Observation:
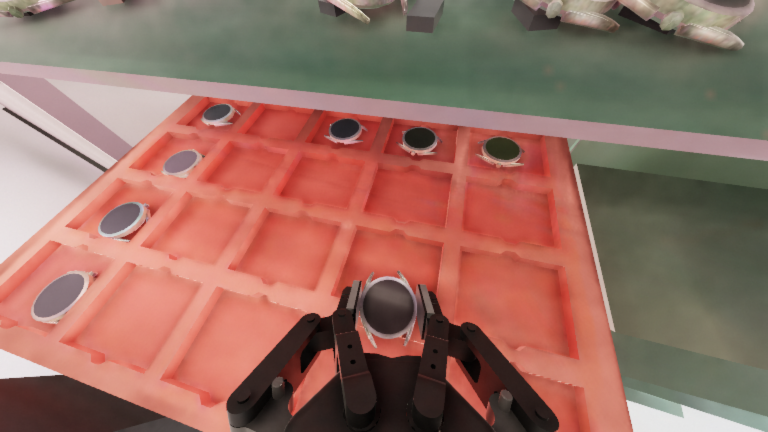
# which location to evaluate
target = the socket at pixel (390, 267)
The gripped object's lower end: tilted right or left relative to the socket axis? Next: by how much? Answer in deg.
Left, 5.6 degrees
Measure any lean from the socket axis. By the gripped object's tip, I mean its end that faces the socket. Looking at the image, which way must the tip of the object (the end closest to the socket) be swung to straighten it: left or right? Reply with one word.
right
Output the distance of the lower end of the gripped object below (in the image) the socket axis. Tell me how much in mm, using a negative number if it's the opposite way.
35.1
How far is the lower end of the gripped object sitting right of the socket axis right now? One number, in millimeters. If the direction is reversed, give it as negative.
-2.3
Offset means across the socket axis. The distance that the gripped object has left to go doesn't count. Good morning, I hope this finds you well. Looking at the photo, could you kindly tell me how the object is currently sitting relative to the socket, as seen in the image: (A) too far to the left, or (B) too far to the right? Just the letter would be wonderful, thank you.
A
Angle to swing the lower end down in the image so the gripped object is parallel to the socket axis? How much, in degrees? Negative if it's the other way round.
4.0
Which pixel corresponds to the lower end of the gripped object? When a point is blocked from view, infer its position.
(387, 306)
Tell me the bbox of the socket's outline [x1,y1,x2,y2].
[328, 221, 445, 328]
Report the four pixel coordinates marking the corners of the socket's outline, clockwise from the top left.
(356, 221), (445, 238), (433, 328), (328, 300)
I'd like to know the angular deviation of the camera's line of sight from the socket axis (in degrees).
18.3 degrees
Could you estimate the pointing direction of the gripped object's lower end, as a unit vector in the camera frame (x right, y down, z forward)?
[-0.05, 0.45, 0.89]
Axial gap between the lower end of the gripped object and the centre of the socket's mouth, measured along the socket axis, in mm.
Unclear at this size: probably 2 to 25 mm. A closer look would help.
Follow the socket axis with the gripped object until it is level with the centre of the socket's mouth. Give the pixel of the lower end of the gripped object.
(387, 308)
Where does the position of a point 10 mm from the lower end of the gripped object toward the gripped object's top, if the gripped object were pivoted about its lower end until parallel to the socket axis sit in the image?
(387, 304)
